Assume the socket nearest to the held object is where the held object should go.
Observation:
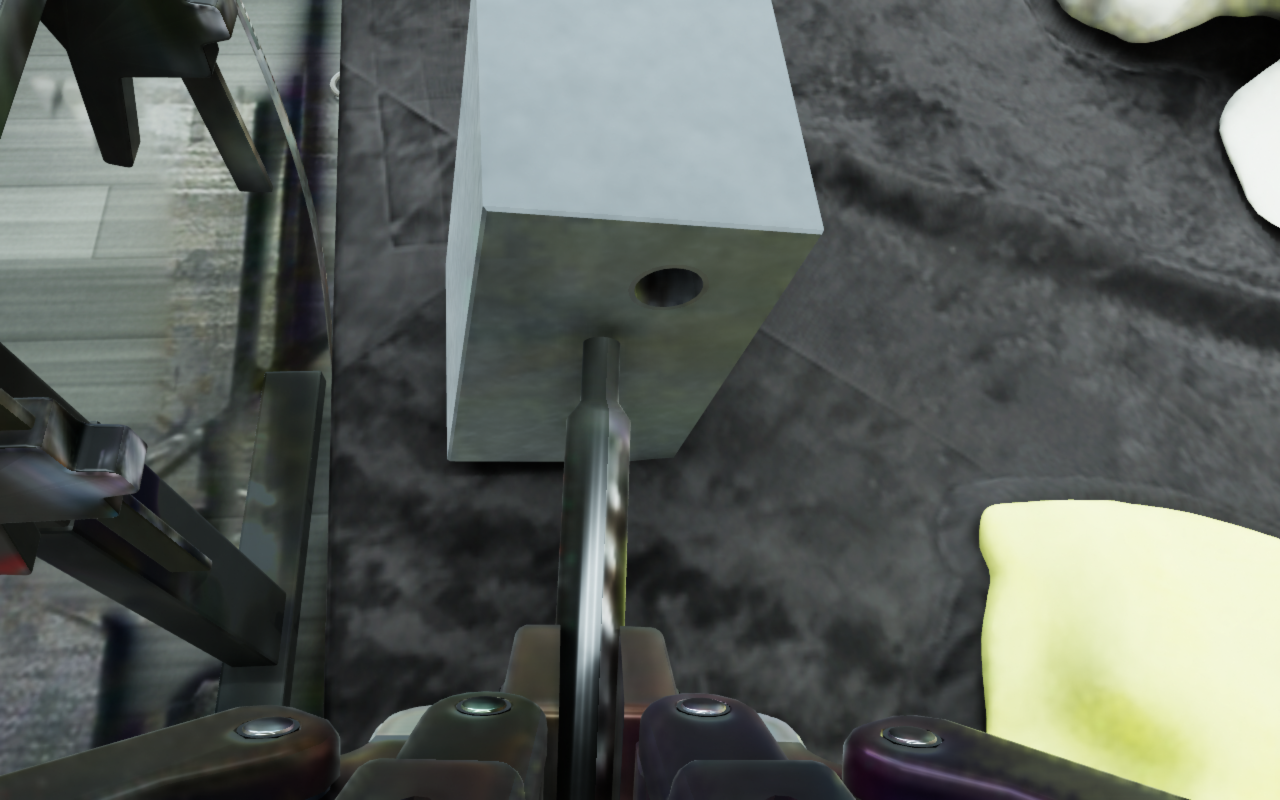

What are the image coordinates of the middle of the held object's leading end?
(601, 344)
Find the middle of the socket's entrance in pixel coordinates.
(668, 288)
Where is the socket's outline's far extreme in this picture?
(669, 306)
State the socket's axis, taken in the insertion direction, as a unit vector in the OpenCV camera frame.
[-0.10, -0.89, 0.44]
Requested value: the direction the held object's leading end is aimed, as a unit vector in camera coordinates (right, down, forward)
[0.02, -0.94, 0.33]
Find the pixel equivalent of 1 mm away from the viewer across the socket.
3.6
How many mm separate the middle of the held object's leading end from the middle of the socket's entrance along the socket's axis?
3.3 mm
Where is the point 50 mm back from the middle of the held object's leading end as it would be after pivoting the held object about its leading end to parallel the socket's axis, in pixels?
(631, 660)
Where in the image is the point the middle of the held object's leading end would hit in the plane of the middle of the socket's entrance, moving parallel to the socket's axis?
(600, 326)
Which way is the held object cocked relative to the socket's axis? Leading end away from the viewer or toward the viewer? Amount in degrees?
toward, 7 deg
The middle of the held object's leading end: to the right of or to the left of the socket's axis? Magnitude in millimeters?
left, 11.4 mm
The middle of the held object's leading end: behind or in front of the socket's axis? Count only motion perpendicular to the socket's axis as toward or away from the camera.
behind
